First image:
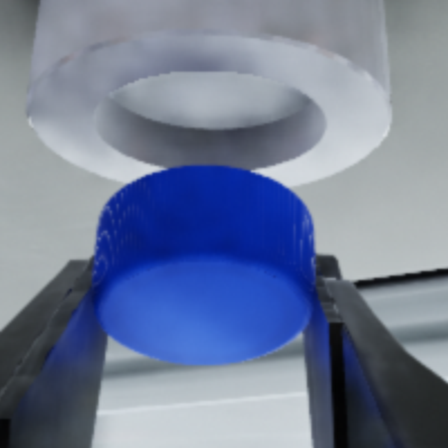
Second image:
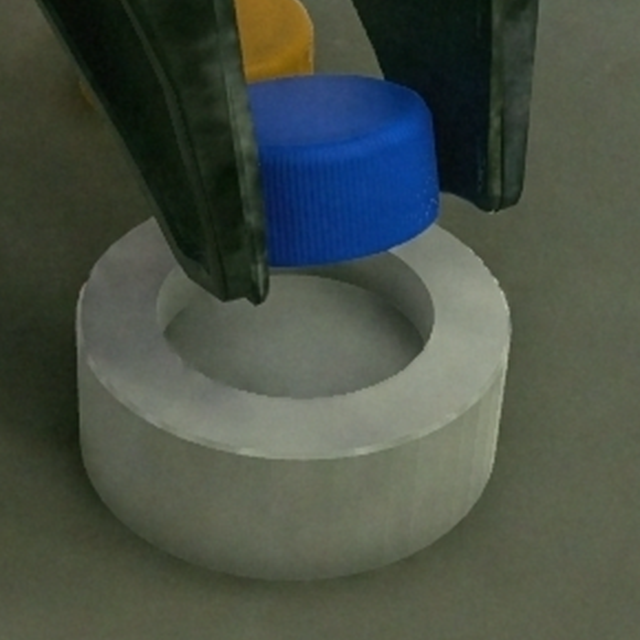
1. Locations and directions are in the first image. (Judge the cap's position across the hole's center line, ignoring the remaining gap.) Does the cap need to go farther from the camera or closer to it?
Closer to the camera, by 3 mm.
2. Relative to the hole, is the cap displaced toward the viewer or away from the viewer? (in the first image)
Away from the viewer
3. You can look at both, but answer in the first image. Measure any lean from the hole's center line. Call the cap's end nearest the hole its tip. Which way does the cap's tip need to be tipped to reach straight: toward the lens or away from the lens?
Toward the lens, by 16°.
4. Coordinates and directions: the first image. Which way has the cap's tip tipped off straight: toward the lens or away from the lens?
Away from the lens, by 16°.
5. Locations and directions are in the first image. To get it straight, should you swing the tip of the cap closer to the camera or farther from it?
closer
